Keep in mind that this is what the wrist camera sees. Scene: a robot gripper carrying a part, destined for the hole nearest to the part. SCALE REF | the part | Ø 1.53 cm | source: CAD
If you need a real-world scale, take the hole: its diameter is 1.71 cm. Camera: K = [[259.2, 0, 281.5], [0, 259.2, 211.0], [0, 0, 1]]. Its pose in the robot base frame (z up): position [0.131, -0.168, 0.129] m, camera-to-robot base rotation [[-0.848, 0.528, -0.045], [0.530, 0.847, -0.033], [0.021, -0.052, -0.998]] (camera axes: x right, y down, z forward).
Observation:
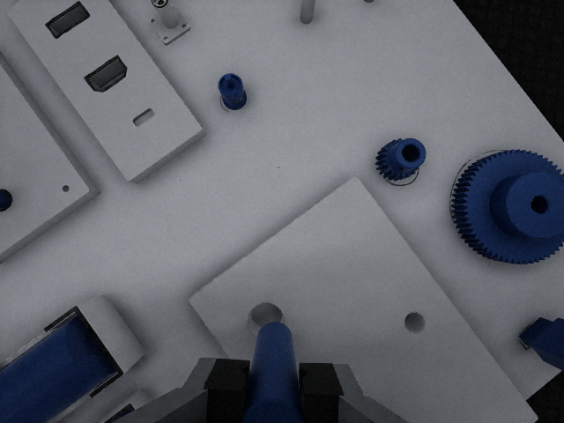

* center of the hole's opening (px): [266, 321]
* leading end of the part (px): [274, 339]
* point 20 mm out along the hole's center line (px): [264, 339]
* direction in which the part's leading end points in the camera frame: [-0.01, 0.05, 1.00]
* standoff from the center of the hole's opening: 16.3 mm
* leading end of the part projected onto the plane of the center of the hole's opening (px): [274, 324]
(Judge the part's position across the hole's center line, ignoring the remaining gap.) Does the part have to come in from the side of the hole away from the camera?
Yes
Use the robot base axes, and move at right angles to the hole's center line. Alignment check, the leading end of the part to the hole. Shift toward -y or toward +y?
-y
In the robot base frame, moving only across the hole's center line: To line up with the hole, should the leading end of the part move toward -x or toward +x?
+x
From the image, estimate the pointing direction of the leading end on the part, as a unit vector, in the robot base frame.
[-0.01, 0.00, -1.00]
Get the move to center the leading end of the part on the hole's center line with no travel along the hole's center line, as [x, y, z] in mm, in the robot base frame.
[2.8, -3.7, 0.0]
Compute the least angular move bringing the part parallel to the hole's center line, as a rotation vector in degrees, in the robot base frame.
[0, 0, 0]
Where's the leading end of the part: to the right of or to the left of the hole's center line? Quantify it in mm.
right, 4.4 mm
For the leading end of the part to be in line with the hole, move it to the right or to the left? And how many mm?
left, 4.4 mm
